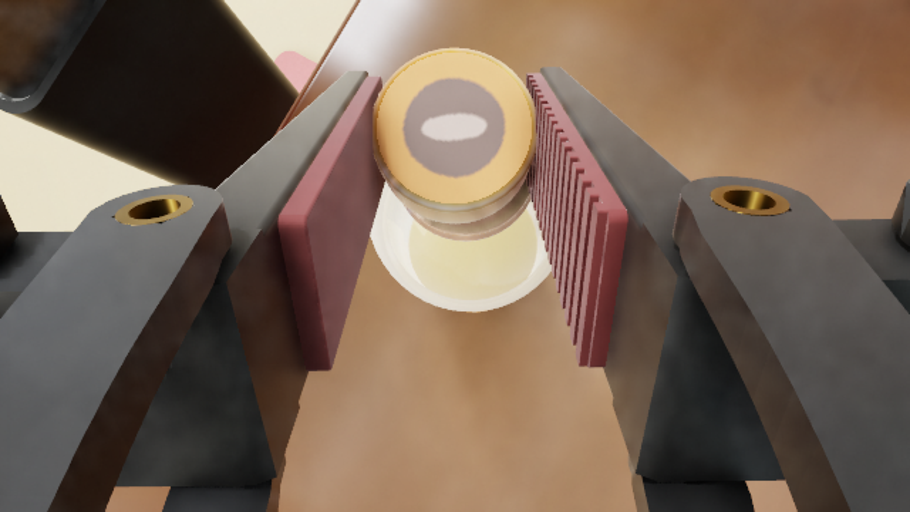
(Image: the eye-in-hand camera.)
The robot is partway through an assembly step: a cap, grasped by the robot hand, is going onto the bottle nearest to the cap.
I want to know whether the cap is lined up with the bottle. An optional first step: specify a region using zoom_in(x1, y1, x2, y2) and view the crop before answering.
zoom_in(290, 0, 610, 320)
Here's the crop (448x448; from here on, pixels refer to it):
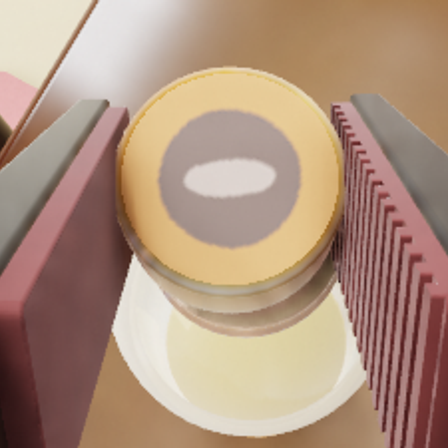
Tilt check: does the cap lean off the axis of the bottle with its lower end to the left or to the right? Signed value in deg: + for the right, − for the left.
-2
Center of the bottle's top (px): [245, 229]
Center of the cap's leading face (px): [231, 207]
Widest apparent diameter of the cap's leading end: 215 px
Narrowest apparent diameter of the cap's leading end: 208 px
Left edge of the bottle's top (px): [146, 241]
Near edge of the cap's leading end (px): [242, 312]
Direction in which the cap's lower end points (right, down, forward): [0.01, 0.09, 1.00]
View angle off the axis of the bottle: 16 degrees
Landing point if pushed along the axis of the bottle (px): [234, 230]
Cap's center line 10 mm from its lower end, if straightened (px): [228, 185]
